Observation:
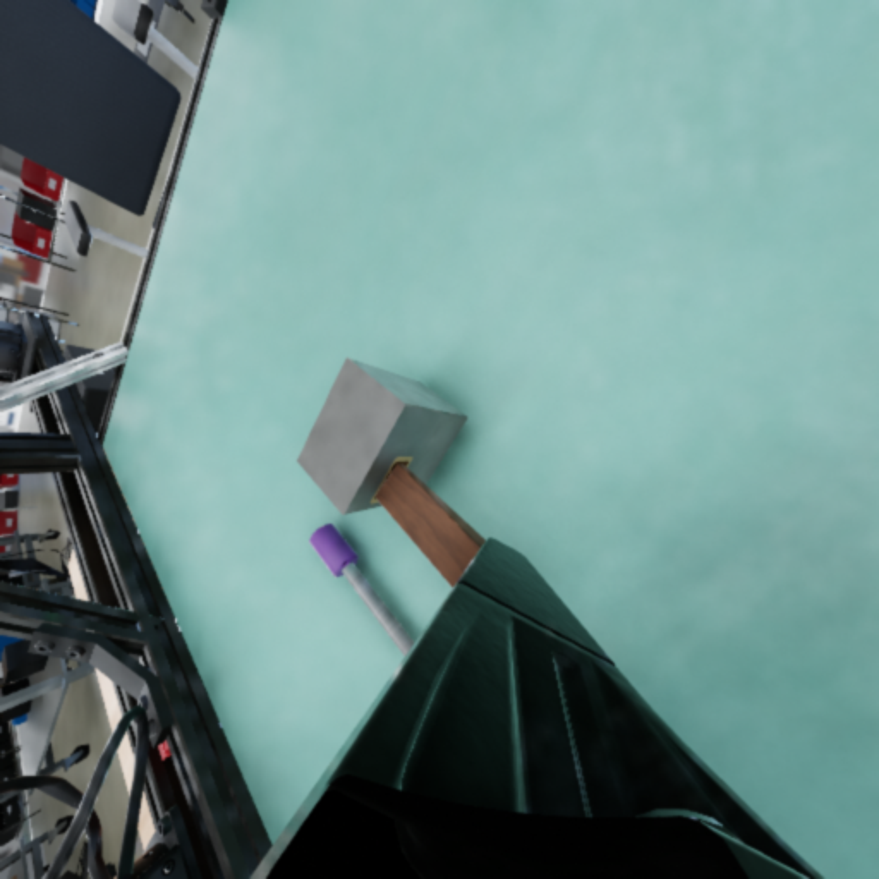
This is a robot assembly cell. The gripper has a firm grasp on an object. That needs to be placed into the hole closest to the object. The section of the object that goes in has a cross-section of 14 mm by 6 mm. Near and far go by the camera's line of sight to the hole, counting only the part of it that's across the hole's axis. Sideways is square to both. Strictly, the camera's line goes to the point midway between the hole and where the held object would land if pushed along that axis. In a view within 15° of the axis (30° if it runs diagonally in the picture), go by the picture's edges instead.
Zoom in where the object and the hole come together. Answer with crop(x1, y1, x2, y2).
crop(340, 380, 520, 560)
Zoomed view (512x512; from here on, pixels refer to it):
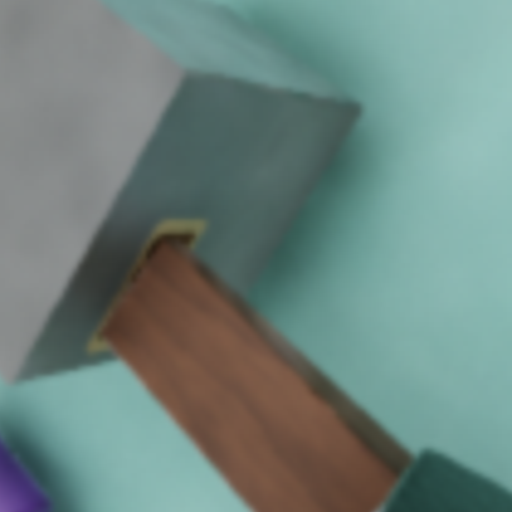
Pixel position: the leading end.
[137, 285]
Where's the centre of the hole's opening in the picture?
[147, 285]
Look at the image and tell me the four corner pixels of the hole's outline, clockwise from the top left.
[157, 233], [197, 231], [137, 332], [95, 340]
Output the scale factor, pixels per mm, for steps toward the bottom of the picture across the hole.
8.5
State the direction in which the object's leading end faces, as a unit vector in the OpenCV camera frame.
[-0.69, -0.57, 0.45]
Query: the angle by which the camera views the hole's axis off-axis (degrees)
63°
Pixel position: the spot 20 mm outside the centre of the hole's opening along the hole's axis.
[262, 398]
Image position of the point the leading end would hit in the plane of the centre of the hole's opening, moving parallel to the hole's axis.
[128, 276]
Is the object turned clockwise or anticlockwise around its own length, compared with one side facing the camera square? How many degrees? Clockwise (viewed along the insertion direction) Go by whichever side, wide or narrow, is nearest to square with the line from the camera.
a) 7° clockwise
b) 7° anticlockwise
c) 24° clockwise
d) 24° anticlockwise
d
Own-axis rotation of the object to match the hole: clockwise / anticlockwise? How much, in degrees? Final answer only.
Anticlockwise, 6°
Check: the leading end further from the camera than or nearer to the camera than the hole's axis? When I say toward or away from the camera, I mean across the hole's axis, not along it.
Nearer
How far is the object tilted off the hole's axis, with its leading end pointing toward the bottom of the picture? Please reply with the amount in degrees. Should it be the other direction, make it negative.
-1
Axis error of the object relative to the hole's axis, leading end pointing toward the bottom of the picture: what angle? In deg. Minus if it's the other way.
-1
